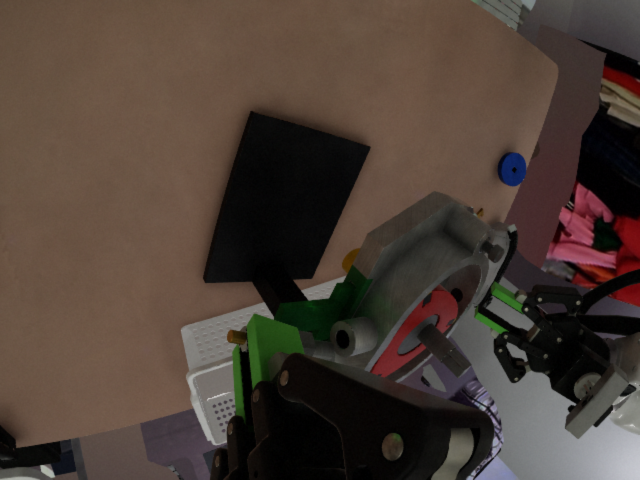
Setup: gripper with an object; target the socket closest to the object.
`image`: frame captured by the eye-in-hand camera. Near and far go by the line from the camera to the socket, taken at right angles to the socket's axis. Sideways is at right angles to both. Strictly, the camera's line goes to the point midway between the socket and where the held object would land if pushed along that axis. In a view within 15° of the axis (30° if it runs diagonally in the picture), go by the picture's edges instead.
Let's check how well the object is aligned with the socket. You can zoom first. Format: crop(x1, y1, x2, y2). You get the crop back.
crop(270, 310, 370, 410)
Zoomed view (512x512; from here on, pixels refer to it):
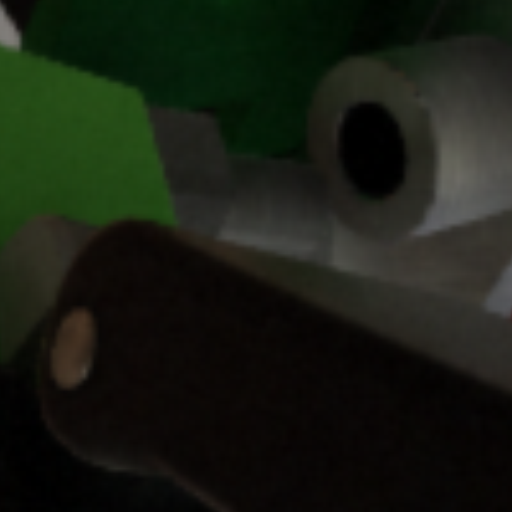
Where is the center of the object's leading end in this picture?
(301, 209)
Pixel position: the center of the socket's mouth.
(369, 150)
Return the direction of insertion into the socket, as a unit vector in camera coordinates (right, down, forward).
[0.78, 0.04, 0.62]
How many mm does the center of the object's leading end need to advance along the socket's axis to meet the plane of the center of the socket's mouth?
4.3 mm
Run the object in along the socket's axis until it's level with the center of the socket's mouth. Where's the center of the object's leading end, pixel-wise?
(332, 203)
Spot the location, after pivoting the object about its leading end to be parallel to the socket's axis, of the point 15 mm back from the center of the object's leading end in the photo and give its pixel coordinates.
(185, 233)
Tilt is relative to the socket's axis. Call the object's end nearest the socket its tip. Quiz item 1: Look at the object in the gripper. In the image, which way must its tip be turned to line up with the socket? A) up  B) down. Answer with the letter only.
A
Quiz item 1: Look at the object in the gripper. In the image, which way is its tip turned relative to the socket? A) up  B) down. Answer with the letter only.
B
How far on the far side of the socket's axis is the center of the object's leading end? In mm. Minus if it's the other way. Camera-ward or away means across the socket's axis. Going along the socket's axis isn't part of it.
7.7
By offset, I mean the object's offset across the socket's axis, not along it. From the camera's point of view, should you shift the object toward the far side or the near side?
The near side
